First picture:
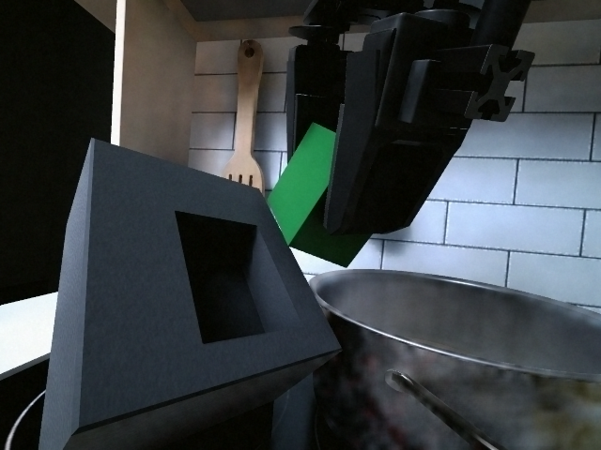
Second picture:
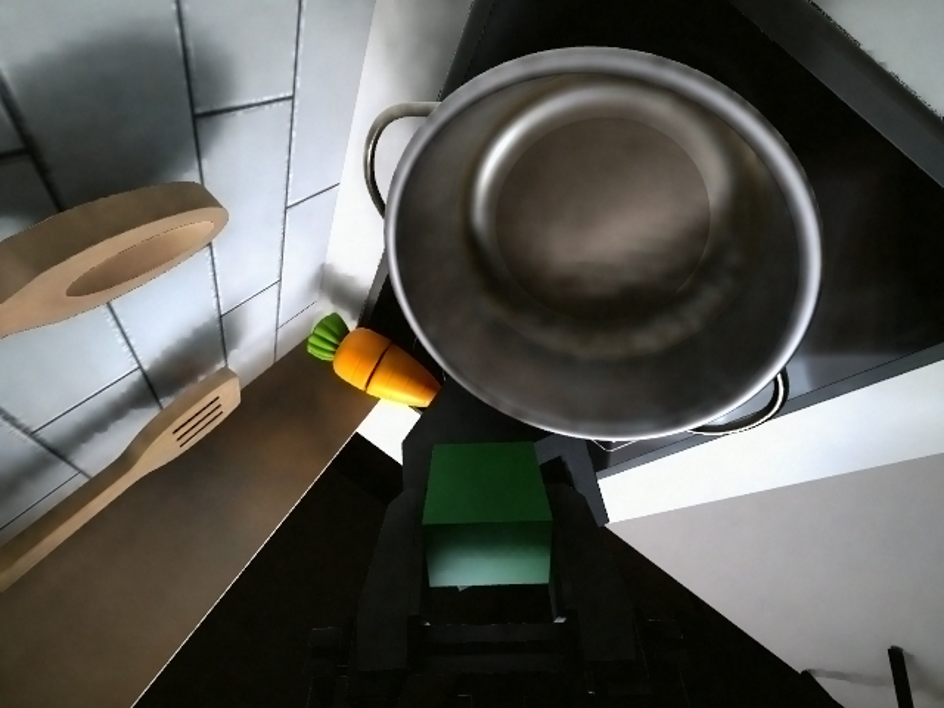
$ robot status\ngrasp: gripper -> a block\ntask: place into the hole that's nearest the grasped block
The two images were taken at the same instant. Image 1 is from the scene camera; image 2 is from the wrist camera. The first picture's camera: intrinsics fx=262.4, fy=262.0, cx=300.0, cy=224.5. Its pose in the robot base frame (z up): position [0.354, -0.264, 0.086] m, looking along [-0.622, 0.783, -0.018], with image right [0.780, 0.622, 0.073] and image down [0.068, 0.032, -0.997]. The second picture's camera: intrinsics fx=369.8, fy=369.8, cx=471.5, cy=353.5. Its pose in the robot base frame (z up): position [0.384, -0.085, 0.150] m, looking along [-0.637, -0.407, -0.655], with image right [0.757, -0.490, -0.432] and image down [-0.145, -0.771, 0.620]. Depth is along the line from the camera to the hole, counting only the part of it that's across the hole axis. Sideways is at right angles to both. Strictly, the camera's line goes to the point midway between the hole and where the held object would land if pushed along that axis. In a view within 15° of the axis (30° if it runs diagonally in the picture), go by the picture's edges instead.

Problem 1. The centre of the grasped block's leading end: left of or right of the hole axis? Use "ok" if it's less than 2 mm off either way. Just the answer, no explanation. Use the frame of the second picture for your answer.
Left
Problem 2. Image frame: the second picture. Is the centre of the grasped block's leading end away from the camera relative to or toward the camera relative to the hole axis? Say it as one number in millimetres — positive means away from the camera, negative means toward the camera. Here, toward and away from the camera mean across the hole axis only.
-31.0
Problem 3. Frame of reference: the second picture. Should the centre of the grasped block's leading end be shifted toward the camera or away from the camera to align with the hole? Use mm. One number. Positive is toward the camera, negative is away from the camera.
-31.0
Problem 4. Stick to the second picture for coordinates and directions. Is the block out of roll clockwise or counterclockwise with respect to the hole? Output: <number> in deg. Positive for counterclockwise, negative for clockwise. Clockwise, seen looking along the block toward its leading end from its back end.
-18
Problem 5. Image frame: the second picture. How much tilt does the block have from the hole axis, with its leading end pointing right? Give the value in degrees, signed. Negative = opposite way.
11
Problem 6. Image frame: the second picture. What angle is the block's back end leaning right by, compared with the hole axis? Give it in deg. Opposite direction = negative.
-11
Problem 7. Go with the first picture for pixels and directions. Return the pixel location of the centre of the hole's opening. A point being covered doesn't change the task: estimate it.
(237, 267)
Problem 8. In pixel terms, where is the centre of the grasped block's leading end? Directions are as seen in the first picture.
(303, 230)
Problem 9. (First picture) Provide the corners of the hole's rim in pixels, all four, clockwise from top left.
(174, 210), (257, 225), (302, 326), (202, 344)
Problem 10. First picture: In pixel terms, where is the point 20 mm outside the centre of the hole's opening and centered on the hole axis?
(273, 221)
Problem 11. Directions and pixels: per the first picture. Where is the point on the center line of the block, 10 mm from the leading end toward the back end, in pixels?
(316, 210)
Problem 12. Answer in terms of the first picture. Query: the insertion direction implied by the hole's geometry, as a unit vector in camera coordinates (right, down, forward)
[-0.58, 0.69, 0.43]
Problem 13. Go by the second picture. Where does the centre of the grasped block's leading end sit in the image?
(484, 470)
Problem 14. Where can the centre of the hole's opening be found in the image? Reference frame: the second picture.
(533, 497)
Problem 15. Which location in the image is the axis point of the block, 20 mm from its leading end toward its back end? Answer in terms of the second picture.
(486, 510)
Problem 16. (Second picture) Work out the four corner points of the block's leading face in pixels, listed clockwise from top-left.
(433, 444), (532, 441), (531, 495), (438, 498)
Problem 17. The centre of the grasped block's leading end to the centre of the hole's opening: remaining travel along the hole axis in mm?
7.3 mm
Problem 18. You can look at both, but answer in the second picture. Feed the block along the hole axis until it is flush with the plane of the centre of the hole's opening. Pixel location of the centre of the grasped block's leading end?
(480, 459)
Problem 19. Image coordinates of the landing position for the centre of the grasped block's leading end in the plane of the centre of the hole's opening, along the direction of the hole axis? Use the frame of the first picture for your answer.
(293, 242)
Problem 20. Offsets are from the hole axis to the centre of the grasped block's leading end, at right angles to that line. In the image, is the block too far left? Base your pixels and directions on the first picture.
No
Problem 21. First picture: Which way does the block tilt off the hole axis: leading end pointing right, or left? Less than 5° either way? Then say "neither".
Right
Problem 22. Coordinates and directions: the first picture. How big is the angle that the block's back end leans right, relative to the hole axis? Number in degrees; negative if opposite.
-7
